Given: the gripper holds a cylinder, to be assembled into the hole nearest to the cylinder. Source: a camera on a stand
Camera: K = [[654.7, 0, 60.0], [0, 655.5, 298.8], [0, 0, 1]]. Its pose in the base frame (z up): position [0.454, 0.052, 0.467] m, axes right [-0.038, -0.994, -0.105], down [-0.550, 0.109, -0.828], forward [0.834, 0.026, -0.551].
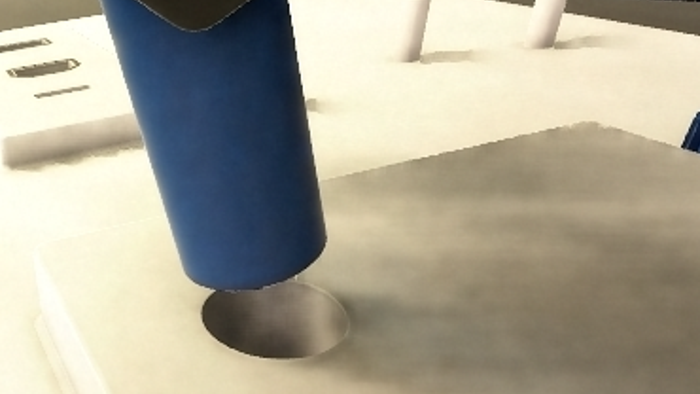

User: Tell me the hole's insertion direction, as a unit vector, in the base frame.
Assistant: [0.00, 0.00, -1.00]
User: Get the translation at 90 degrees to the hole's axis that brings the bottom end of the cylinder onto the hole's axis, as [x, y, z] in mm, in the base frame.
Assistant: [-0.2, -3.0, 0.0]
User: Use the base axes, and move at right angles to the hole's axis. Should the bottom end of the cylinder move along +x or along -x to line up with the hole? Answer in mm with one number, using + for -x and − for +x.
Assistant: 0
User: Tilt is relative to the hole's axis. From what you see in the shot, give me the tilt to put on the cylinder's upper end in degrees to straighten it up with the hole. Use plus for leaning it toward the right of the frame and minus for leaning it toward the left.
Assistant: 14°
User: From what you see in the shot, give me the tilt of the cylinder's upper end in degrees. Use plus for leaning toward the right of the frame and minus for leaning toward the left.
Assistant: -14°
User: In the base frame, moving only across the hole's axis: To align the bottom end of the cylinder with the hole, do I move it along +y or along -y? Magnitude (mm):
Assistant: 3 mm -y
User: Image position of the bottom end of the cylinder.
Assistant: [252, 251]
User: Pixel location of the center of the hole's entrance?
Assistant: [272, 314]
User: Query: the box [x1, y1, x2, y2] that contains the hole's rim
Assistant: [202, 277, 347, 357]
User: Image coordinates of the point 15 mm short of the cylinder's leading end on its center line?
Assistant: [223, 131]
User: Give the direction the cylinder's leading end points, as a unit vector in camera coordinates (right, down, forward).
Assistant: [0.35, 0.78, 0.52]
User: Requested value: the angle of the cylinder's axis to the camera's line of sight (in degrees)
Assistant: 58
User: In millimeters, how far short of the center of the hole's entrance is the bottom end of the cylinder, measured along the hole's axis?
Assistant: 9 mm
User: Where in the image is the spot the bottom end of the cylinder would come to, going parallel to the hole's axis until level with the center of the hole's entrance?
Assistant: [248, 315]
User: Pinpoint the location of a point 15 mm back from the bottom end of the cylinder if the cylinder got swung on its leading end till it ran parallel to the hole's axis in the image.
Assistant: [260, 123]
